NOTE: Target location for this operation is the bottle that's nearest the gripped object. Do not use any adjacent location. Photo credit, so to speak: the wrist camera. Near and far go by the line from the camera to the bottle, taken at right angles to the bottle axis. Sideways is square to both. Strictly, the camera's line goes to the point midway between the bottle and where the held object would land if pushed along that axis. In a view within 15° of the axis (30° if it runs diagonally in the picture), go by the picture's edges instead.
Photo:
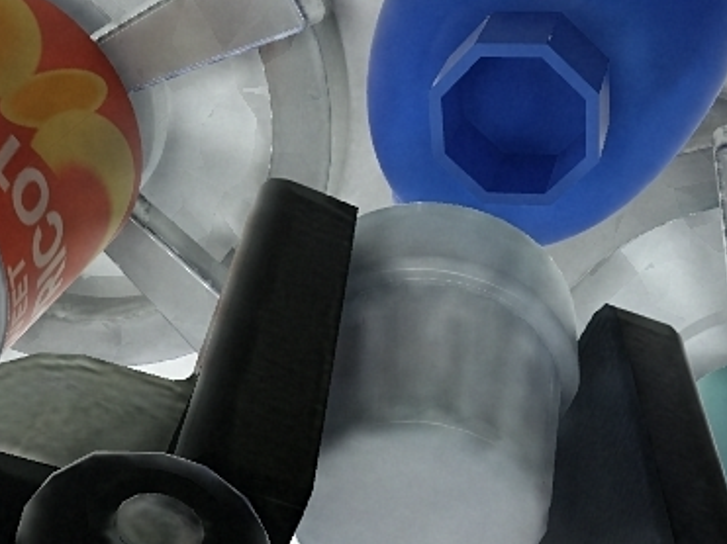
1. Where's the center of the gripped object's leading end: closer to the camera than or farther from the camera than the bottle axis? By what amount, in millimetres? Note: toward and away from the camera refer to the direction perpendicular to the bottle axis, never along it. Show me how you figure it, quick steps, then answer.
Leading end at (430, 322), bottle at (512, 126)
Gap along the axis ≈ 35.7 mm
Pushed straight on, it lands at (501, 160)
Its miss has a component of 35.4 px farther from the camera
Scale that way ≈ 8.57 px/mm
Offset = 35.4 / 8.57 = 4.1 mm
So: 4.1 mm farther

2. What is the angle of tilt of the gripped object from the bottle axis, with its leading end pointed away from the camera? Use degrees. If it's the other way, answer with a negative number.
-3

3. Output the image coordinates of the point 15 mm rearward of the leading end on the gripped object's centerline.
(422, 439)

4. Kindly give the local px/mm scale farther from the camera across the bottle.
8.7

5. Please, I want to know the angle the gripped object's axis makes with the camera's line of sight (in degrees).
37

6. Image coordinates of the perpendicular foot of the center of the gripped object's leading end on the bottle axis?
(443, 282)

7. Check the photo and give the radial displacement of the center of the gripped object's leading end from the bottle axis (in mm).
4.1
